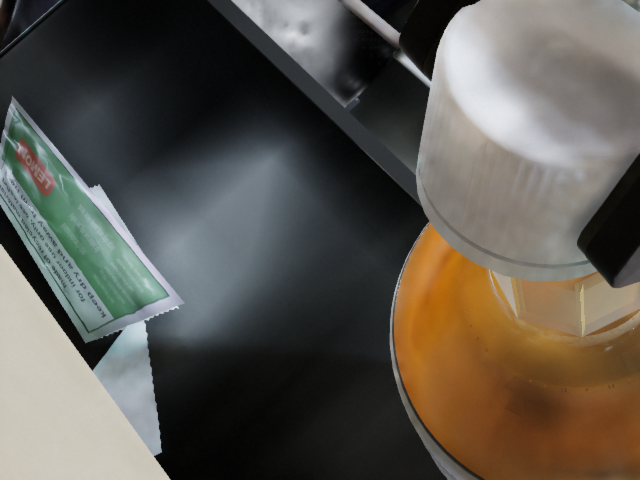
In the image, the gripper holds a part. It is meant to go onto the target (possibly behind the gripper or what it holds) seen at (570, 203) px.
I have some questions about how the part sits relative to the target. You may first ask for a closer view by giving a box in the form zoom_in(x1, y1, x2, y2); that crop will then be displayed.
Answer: zoom_in(270, 30, 640, 400)
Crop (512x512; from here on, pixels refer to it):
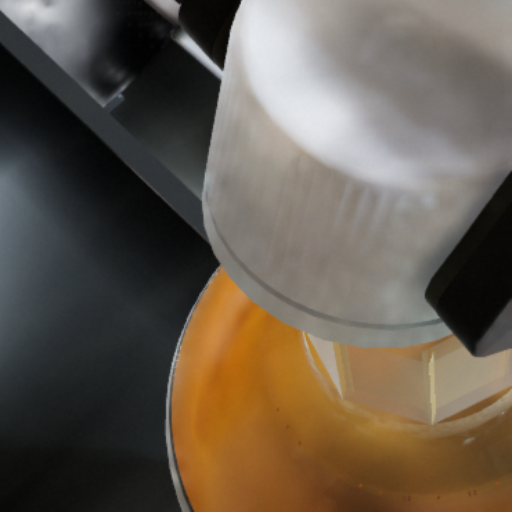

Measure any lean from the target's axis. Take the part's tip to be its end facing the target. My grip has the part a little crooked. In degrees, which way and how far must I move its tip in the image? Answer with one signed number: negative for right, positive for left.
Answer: -12.9°

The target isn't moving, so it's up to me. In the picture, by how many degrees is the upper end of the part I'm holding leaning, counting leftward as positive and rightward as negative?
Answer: -12.9°

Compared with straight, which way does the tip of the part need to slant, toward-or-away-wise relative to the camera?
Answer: Away from the camera

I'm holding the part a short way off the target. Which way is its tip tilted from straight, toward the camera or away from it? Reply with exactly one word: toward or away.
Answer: toward
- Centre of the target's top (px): [415, 240]
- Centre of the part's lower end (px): [360, 216]
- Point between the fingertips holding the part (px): [359, 181]
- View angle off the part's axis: 37.6 degrees
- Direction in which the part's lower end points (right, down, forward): [-0.06, 0.56, 0.83]
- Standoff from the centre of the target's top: 7.4 mm
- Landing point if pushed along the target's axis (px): [363, 243]
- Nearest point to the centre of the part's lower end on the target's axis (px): [414, 212]
